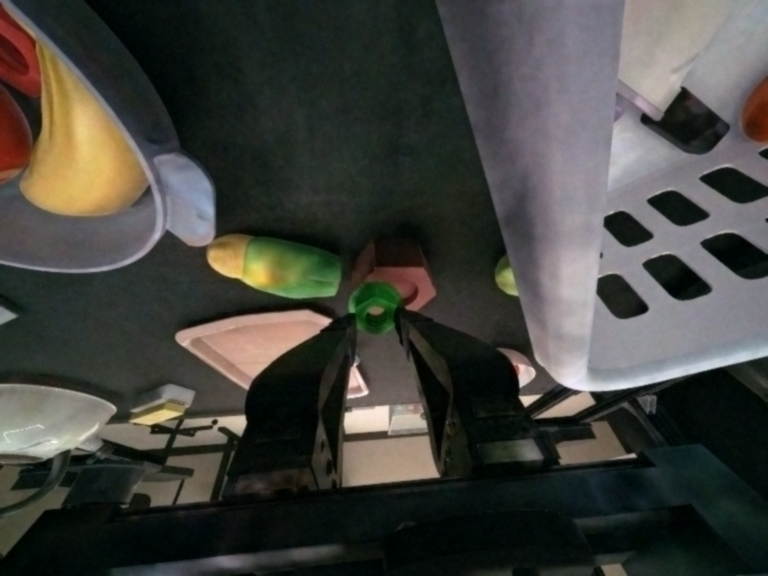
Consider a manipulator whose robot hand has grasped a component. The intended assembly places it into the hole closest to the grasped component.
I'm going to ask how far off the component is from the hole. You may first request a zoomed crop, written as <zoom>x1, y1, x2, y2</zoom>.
<zoom>260, 180, 440, 360</zoom>
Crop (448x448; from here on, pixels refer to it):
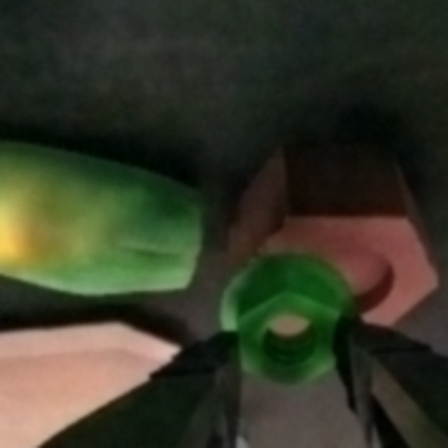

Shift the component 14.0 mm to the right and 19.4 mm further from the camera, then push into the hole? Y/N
No. Tilt the component's back end 22° further from the camera, pivoting on its leading end. Then make that move, and push it straight in.
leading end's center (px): (288, 312)
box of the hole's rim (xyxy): [279, 244, 394, 320]
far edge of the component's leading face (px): (296, 367)
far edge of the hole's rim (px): (339, 320)
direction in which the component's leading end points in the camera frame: [-0.07, -0.44, 0.90]
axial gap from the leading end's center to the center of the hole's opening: 23.7 mm
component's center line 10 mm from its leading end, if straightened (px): (290, 345)
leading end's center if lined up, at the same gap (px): (347, 351)
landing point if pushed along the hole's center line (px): (282, 244)
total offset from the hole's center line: 23.9 mm
